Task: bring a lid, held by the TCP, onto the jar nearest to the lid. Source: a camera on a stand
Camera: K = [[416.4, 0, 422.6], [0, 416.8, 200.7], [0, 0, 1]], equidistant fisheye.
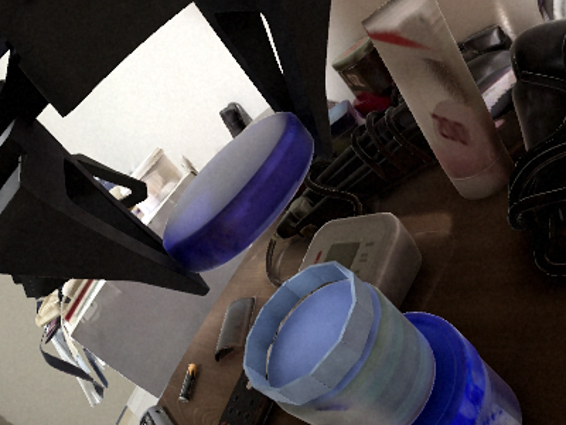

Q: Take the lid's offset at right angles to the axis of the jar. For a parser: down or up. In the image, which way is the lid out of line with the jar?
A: up
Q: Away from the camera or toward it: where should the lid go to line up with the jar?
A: Toward it
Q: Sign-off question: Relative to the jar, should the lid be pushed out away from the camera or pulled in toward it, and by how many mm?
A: In toward the camera, 9 mm
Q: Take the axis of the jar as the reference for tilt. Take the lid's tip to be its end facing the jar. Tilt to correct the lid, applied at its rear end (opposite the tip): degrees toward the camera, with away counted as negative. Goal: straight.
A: -3.7°
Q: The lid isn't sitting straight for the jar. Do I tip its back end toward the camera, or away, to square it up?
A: Away
